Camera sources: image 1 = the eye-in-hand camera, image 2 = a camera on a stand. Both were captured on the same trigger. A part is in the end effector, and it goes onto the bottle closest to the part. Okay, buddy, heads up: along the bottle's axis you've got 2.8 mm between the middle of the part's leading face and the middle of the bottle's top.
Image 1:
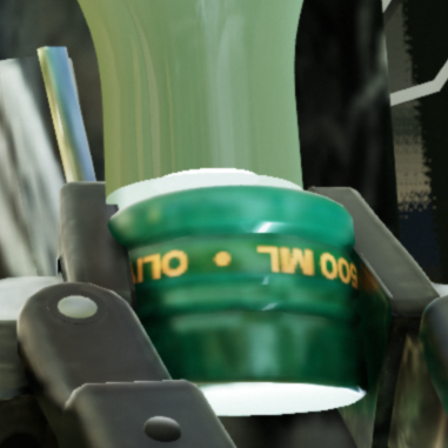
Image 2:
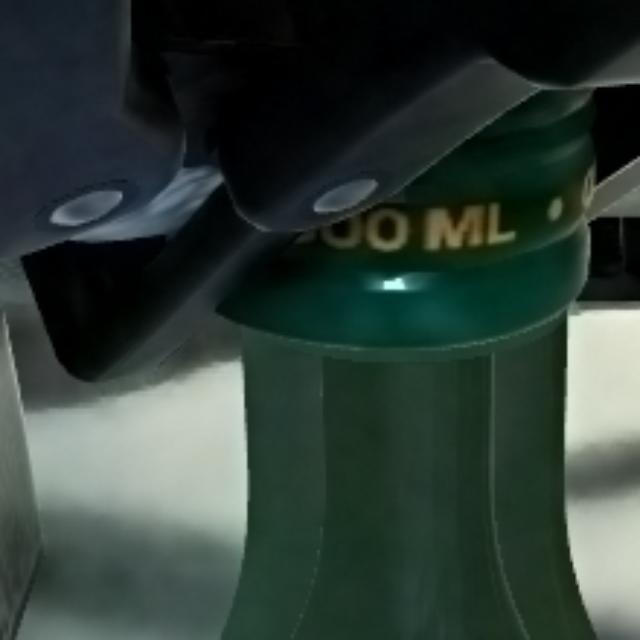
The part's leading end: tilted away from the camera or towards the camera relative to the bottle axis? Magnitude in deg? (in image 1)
3° away

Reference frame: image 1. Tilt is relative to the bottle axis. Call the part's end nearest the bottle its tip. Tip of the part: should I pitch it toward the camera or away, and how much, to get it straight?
Toward, 3°

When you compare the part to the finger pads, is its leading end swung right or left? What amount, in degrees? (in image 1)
0°

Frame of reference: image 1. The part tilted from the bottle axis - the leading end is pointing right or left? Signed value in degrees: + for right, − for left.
0

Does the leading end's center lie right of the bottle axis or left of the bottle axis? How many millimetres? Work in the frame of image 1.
2.7 mm right
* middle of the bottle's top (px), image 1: (203, 198)
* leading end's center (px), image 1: (225, 218)
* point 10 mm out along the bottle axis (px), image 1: (207, 274)
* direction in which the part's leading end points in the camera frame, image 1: [0.02, -0.94, 0.35]
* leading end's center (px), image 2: (380, 278)
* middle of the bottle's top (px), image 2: (404, 304)
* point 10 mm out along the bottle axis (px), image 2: (403, 178)
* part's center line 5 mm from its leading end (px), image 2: (381, 215)
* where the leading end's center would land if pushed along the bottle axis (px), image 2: (380, 313)
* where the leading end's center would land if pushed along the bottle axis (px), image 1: (224, 197)

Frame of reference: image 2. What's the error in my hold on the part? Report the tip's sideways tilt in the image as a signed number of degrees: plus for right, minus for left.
-2°

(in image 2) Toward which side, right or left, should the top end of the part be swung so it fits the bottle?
left

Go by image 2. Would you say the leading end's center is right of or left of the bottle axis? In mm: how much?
1.9 mm left

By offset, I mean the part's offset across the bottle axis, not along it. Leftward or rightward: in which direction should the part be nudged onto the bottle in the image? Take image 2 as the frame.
Rightward

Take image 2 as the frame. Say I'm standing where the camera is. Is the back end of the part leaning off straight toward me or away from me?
Toward

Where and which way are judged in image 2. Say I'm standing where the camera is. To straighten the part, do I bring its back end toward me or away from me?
Away
